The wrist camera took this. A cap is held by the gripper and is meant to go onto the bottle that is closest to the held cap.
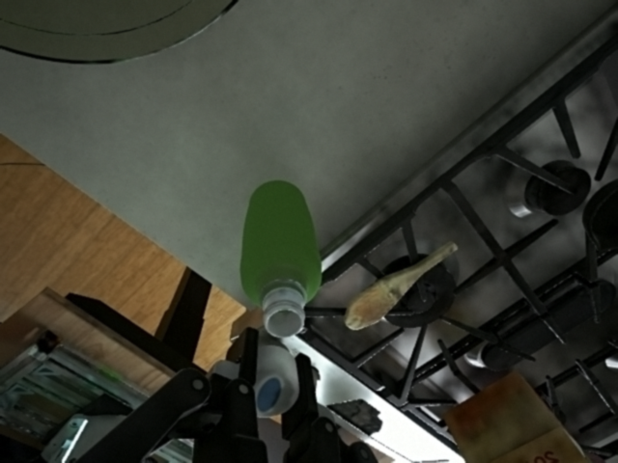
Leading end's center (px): (267, 369)
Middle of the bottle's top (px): (284, 323)
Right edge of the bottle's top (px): (304, 322)
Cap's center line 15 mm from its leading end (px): (268, 391)
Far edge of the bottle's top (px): (284, 338)
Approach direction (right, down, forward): [-0.10, -0.45, 0.89]
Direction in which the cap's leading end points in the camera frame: [-0.15, -0.32, 0.94]
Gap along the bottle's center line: 40.8 mm
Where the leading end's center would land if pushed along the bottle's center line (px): (268, 316)
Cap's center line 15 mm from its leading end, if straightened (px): (267, 395)
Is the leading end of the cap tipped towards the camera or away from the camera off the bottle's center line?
Away
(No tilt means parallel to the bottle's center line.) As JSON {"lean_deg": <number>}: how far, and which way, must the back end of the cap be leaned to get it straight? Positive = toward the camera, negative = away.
{"lean_deg": -8}
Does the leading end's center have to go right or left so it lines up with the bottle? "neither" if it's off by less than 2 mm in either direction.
Right
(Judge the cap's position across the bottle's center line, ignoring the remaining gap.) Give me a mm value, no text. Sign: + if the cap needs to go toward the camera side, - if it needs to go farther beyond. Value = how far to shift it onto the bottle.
-6.8
